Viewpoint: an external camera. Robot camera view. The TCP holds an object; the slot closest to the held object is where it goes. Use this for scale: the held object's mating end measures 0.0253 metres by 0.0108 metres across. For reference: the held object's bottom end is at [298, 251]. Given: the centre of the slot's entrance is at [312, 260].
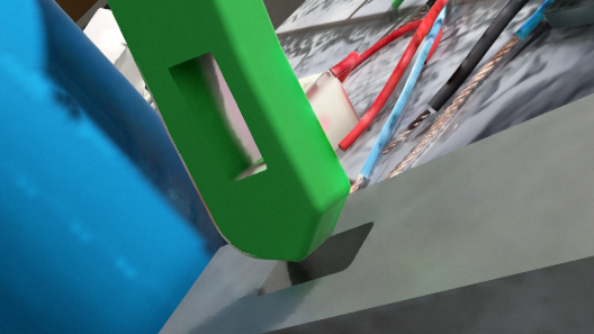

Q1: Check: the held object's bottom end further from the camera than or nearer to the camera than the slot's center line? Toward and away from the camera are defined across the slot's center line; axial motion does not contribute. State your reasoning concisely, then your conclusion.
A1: Bottom at [298, 251], slot at [312, 260]
Gap along the axis ≈ 4.5 mm
Pushed straight in, it lands at [315, 268]
Its miss has a component of 7.9 px nearer to the camera
Scale that way ≈ 2.01 px/mm
Offset = 7.9 / 2.01 = 3.9 mm
Final answer: nearer
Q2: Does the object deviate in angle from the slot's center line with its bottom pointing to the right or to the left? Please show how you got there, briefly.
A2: Bottom at [298, 251]
30 mm back along its center line: [226, 93]
If it were straight, that would be at [178, 126]
The difference has a component of 57.5 px to the right
At about 6.1 px/mm, that's 57.5 / 6.1 = 9.4 mm
Its top leans asin(9.4 / 30) = 18° that way, so its bottom points to the left
Final answer: left
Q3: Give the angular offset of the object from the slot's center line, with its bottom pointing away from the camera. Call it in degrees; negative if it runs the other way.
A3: -1
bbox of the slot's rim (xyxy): [254, 219, 377, 297]
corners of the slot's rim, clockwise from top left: [283, 253], [377, 219], [347, 269], [254, 297]
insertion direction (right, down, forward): [0.68, 0.69, 0.25]
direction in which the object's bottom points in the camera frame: [0.42, 0.87, 0.24]
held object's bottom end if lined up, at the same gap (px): [296, 243]
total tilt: 18°
